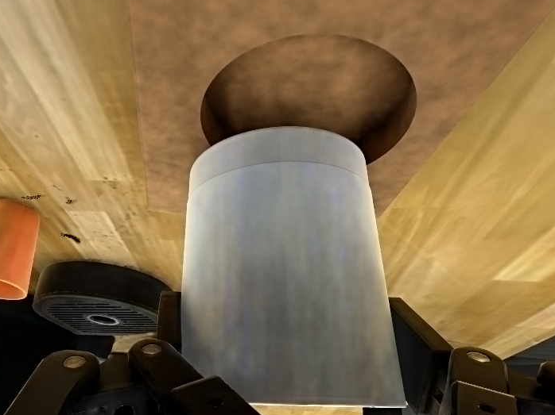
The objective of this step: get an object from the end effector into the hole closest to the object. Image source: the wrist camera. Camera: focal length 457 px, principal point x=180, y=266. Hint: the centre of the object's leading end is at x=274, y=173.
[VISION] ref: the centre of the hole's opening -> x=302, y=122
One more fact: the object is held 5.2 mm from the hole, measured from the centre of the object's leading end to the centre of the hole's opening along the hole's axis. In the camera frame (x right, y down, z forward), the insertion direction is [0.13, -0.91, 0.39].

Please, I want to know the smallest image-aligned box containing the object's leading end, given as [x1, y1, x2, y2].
[190, 124, 364, 208]
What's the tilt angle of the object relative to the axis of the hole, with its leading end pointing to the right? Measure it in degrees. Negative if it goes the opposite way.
-5
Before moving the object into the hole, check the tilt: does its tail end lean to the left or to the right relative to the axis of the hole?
right
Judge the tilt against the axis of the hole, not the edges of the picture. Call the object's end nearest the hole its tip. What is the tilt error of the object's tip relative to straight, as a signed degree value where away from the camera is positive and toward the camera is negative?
-7°
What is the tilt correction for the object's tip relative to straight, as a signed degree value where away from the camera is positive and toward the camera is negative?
+7°
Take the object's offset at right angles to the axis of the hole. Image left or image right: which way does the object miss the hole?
Image left
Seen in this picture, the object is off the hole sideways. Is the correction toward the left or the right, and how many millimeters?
Toward the right, 8.8 mm
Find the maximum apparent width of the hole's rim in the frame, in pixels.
217
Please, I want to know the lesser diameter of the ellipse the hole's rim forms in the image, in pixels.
146
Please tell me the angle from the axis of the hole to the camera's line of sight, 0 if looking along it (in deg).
49
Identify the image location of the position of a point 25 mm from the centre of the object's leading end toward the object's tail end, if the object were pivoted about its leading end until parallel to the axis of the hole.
x=271, y=231
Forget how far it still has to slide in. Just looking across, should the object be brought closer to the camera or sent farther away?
closer
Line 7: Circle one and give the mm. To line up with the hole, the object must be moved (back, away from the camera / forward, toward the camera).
Forward, toward the camera, 21.8 mm
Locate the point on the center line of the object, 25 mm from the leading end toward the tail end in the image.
x=276, y=235
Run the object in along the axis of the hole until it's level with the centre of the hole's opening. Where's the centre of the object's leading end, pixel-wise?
x=274, y=162
